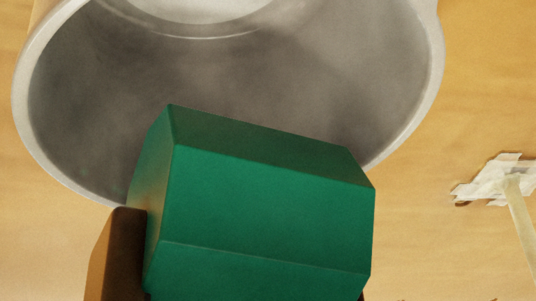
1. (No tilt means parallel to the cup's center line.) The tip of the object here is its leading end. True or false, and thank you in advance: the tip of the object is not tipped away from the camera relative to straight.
True
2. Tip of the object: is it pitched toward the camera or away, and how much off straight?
Toward, 15°
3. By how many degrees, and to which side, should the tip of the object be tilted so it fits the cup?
16° to the left
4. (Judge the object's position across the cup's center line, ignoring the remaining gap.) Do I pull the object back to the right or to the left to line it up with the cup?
left
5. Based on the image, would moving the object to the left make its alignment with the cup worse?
No
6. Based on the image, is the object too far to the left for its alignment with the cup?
No
